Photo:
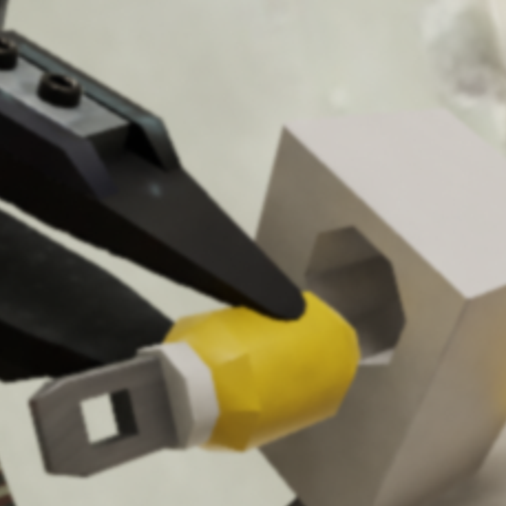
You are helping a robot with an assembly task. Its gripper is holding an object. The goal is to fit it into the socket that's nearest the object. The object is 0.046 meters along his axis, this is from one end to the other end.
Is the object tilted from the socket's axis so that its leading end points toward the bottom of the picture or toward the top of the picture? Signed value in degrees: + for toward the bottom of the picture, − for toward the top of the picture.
3
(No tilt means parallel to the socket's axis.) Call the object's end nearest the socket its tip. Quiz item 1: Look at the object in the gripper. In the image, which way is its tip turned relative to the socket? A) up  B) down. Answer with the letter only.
B
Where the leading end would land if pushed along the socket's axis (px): (379, 328)
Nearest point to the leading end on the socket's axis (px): (309, 311)
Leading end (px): (337, 344)
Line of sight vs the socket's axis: 53°
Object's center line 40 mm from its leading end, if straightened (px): (87, 439)
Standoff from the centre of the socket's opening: 0.009 m
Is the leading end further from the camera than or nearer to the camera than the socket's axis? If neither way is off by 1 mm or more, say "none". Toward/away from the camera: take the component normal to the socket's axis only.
Nearer
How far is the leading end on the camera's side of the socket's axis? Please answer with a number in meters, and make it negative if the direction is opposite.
0.004
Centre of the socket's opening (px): (352, 297)
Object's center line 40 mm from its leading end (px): (95, 419)
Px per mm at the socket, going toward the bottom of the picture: 5.5
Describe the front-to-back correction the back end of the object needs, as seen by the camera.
Leaning away from the camera
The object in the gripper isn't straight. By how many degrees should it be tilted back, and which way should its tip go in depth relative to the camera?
6°, tip toward the camera
